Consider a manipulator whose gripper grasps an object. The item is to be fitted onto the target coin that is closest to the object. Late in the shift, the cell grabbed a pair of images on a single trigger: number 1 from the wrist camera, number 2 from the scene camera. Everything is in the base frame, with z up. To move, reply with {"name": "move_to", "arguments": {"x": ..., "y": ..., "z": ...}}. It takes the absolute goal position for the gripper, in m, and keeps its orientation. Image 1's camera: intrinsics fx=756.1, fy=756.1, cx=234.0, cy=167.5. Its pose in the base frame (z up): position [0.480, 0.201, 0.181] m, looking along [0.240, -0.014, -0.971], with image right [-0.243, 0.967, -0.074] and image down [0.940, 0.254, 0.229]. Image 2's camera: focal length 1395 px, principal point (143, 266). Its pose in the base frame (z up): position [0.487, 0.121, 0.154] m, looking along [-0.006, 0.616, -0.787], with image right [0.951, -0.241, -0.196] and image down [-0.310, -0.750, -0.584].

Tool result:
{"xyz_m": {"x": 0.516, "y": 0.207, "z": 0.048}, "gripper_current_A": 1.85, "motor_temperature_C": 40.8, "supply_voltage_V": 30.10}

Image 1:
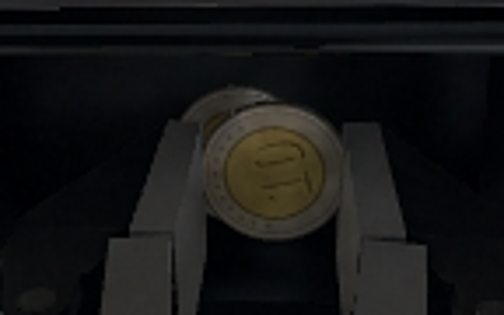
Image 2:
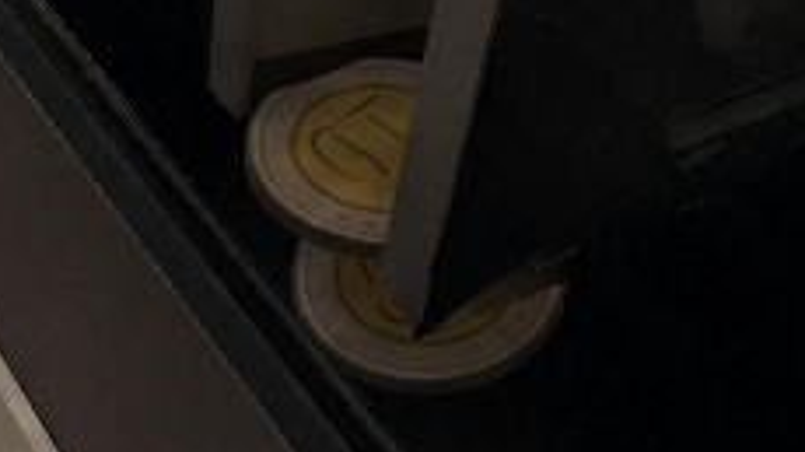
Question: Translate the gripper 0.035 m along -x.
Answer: {"name": "move_to", "arguments": {"x": 0.481, "y": 0.207, "z": 0.048}}

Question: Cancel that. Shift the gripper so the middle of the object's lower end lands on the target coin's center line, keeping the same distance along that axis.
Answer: {"name": "move_to", "arguments": {"x": 0.517, "y": 0.200, "z": 0.048}}
